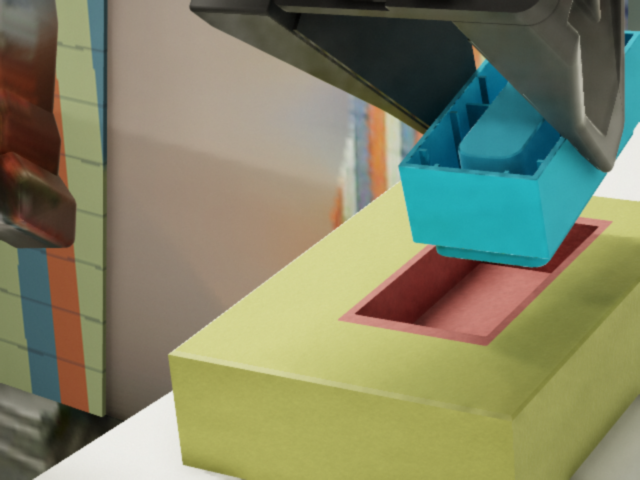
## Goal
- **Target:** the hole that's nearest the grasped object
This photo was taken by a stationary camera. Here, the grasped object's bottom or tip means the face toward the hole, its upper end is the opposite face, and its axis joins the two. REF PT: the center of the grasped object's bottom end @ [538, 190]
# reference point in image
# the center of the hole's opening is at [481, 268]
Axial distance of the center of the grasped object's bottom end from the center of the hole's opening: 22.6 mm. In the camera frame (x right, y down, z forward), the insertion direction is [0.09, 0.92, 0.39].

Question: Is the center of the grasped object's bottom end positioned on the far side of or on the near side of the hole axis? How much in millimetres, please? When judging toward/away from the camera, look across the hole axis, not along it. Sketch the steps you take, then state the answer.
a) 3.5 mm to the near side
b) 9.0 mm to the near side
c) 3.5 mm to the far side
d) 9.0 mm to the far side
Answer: Bottom at [538, 190], hole at [481, 268]
Gap along the axis ≈ 22.6 mm
Pushed straight in, it lands at [542, 281]
Its miss has a component of 16.1 px to the near side
Scale that way ≈ 1.78 px/mm
Offset = 16.1 / 1.78 = 9.0 mm
Answer: b
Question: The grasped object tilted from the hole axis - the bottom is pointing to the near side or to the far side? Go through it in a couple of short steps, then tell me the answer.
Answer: If it were straight, the grasped object would be seen about 68° from end-on
It's seen about 58° from end-on
Its upper end leans 68 - 58 = 10° to the near side, so its bottom points to the far side
Answer: far side
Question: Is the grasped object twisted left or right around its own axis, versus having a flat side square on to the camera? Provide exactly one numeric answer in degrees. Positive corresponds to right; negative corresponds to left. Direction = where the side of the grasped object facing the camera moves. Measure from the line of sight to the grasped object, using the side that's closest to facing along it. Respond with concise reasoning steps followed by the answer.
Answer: Across its bottom, its midline runs from [484, 184] to [593, 195]
Square to the camera, that would run from [480, 199] to [597, 181]
So it's rolled about 27° left
Answer: -27
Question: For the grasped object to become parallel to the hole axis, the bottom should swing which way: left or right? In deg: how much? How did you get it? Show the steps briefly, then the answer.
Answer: Bottom at [538, 190]
20 mm back along its center line: [526, 113]
If it were straight, that would be at [534, 105]
The difference has a component of 8.9 px left
At about 4.6 px/mm, that's 8.9 / 4.6 = 1.9 mm
Its upper end leans asin(1.9 / 20) = 5° that way, so its bottom points right
Answer: left, 5°
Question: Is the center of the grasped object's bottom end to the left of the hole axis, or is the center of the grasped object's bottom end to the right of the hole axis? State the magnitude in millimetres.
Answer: right, 13.8 mm
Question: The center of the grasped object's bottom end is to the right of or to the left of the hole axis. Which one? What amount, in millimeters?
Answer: right, 13.8 mm
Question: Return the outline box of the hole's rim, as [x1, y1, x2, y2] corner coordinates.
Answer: [353, 210, 599, 336]
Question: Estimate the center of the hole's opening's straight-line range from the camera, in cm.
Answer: 41.7 cm
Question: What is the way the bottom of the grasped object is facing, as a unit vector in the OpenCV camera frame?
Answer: [0.19, 0.83, 0.53]
